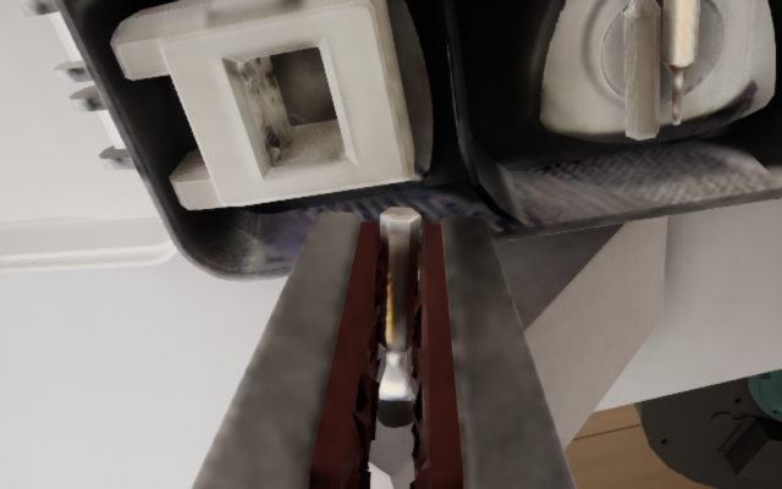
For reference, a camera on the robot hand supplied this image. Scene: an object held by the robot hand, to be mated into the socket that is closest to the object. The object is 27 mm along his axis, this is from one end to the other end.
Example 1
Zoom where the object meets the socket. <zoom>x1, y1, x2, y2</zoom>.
<zoom>220, 190, 510, 480</zoom>
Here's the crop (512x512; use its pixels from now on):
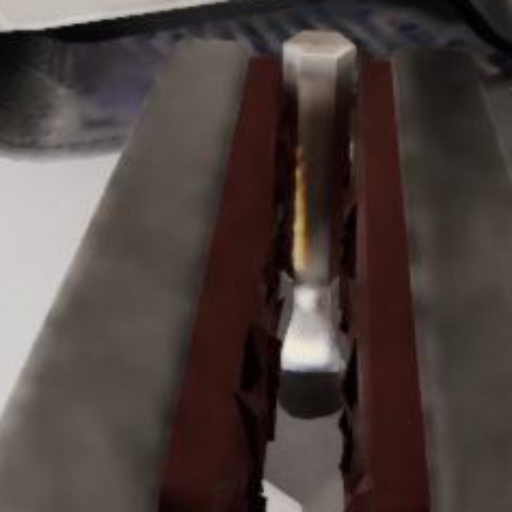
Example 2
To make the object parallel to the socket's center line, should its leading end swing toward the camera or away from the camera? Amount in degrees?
away, 3°
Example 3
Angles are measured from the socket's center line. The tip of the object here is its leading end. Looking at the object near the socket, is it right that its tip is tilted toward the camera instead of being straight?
Yes
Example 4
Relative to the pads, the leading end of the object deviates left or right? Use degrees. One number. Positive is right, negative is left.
0
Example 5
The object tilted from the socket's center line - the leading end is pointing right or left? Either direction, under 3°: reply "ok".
left
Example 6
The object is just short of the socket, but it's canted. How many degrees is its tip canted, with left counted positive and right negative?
+13°
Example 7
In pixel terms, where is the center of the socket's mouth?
(315, 386)
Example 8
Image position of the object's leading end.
(310, 368)
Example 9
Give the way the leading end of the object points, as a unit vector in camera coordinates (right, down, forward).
[-0.02, 0.88, 0.47]
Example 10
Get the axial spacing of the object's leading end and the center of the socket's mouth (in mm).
1.8 mm
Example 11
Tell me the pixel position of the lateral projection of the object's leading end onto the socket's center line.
(310, 369)
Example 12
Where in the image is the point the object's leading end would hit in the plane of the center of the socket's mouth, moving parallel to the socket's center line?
(314, 384)
